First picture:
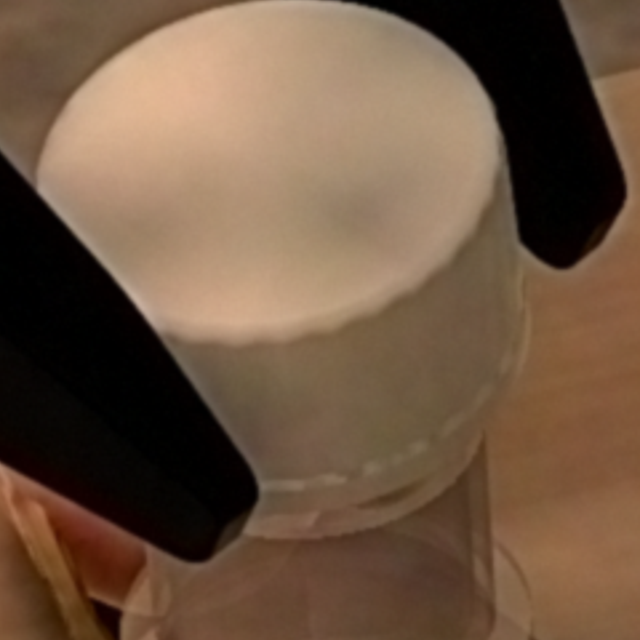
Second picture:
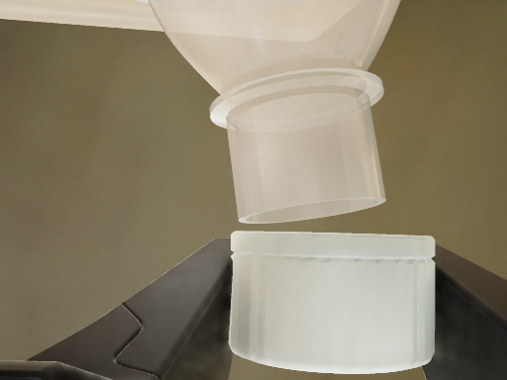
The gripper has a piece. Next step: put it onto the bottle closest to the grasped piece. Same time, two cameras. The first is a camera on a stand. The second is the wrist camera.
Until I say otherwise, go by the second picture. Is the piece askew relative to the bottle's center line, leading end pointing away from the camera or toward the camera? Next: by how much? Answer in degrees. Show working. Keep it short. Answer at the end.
If it were straight, the piece would be seen about 86° from end-on
It's seen about 89° from end-on
Its rear end leans 89 - 86 = 3° away from the camera, so its leading end points toward the camera
=> toward, 3°

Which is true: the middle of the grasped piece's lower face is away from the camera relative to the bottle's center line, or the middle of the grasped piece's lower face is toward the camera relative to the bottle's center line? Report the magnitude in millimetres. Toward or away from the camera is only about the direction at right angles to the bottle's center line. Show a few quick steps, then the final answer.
The second picture: leading end at (330, 233), bottle at (311, 211)
The first picture: leading end at (300, 343), bottle at (308, 423)
Let g be the gap along the axis, d the offset away from the second picture's camera, and s the offset to the right in the second picture
s ≈ 2.6 mm
In the second picture it looks 4.0 mm out along the axis: 0.99 g + 0.11 d = 4.0
In the first picture it looks 0.0 mm across the axis (right is positive): 0.7 d + 0.71 s = 0.0
Solving: g = 4.3 mm, d = -2.6 mm
=> toward, 2.6 mm

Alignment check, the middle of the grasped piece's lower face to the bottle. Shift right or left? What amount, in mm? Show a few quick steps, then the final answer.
Leading end at (330, 233), bottle at (311, 211)
Gap along the axis ≈ 4.3 mm
Pushed straight on, it lands at (327, 207)
Its miss has a component of 15.8 px right
Scale that way ≈ 6.06 px/mm
Offset = 15.8 / 6.06 = 2.6 mm
=> left, 2.6 mm
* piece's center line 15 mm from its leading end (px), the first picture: (272, 197)
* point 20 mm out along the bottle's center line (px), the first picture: (286, 196)
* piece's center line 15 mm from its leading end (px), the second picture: (329, 327)
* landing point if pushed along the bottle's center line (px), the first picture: (305, 390)

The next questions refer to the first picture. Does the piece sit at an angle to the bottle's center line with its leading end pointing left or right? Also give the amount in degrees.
right, 4°

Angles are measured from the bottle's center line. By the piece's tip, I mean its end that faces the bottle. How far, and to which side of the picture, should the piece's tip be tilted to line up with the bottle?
4° to the left

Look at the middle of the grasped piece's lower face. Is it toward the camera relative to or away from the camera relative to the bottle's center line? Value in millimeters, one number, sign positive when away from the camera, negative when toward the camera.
+3.7

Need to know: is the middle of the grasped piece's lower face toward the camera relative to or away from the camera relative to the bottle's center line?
away
